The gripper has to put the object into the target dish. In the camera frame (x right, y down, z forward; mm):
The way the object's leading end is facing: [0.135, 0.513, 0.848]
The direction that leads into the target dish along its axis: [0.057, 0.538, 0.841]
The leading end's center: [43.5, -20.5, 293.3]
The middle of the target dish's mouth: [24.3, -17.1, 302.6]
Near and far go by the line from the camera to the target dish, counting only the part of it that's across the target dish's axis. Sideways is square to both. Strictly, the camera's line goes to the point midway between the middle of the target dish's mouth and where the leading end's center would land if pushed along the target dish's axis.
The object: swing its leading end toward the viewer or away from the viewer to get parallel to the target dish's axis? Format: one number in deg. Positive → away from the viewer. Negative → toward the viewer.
-2

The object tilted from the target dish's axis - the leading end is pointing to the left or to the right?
Right

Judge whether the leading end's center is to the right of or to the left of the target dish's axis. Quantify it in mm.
19.9 mm right
